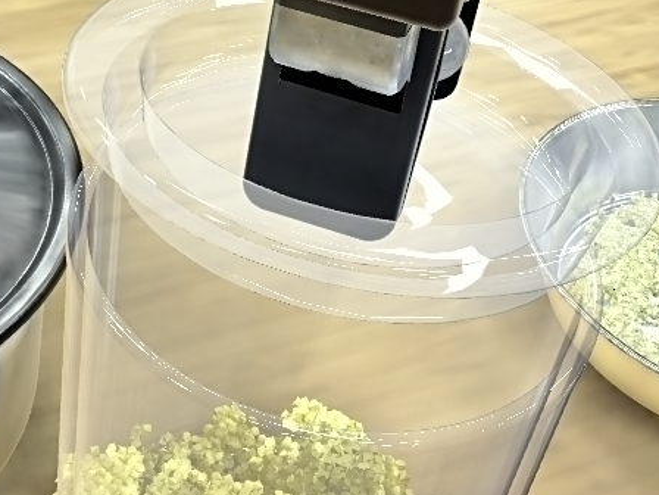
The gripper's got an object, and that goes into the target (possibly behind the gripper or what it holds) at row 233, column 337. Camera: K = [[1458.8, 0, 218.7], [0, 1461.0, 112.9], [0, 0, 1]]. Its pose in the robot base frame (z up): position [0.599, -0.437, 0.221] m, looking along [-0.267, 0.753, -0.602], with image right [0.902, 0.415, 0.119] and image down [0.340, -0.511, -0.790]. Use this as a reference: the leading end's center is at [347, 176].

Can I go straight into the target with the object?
No. Swing the object's top 7 deg nearer to the camera, pivoting on its leading end. Then push it straight in.
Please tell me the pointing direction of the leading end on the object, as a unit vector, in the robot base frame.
[0.03, -0.13, -0.99]
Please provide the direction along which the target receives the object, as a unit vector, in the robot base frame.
[0.00, 0.00, -1.00]
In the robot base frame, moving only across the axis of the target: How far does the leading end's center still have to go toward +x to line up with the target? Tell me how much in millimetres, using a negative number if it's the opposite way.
0
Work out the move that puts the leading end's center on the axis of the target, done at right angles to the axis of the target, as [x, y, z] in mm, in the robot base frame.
[0.4, 0.1, 0.0]
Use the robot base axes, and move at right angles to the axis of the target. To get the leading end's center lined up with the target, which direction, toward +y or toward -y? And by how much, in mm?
0 mm
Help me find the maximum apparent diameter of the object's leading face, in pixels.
486 px
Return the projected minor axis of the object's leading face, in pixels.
253 px
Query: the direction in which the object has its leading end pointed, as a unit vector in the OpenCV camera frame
[-0.15, 0.86, 0.49]
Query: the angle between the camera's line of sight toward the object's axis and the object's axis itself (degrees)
59 deg
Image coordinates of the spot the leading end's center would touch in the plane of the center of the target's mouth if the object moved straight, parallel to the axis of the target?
[334, 232]
